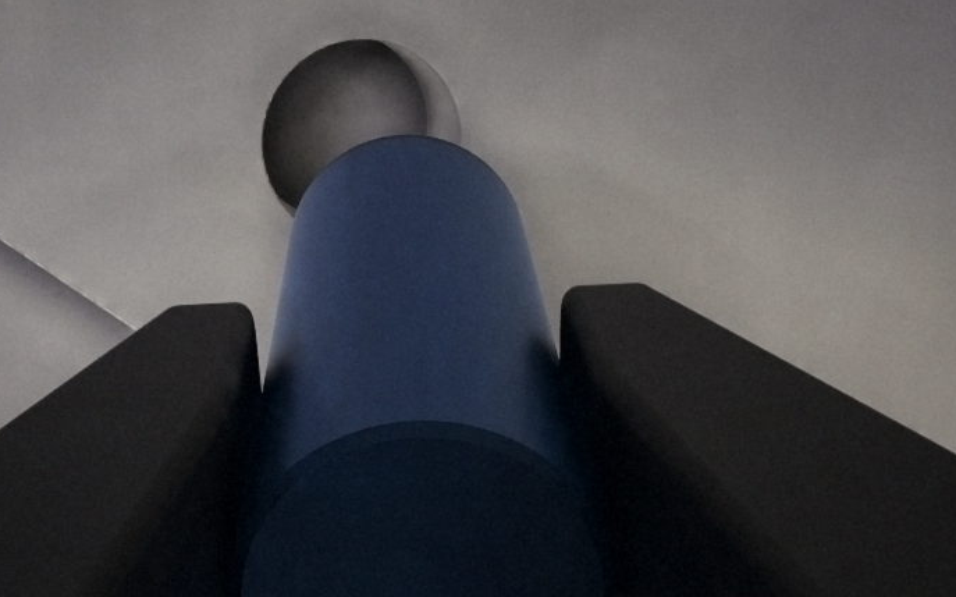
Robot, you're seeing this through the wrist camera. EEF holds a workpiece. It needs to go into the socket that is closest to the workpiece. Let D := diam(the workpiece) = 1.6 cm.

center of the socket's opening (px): (363, 143)
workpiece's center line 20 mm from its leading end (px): (412, 353)
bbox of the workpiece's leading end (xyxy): [290, 133, 523, 357]
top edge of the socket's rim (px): (362, 38)
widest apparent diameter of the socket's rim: 205 px
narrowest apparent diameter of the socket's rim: 197 px
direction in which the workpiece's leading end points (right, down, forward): [-0.02, -0.40, 0.92]
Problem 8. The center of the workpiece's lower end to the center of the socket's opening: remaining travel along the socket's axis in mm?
Hard to tell from nearly end-on: about 19 to 34 mm. A look from the side would settle it.
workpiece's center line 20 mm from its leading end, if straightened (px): (479, 311)
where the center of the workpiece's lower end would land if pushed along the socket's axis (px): (340, 190)
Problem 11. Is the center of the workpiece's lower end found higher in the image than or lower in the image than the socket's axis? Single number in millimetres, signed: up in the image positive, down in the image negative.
-3.9
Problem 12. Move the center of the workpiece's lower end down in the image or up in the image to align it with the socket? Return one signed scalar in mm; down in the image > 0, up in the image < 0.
-3.9
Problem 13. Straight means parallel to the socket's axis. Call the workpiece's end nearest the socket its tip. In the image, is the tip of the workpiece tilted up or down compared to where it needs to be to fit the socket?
up
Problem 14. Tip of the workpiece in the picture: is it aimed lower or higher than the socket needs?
higher
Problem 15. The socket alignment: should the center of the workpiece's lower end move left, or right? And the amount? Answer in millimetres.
right, 2.0 mm
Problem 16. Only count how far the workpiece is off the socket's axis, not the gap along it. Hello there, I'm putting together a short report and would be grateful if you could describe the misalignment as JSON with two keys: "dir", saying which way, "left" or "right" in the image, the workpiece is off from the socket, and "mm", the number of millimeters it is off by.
{"dir": "left", "mm": 2.0}
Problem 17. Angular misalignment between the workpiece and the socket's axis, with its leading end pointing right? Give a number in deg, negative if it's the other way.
11
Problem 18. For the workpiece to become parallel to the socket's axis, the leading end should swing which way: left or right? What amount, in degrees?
left, 11 deg
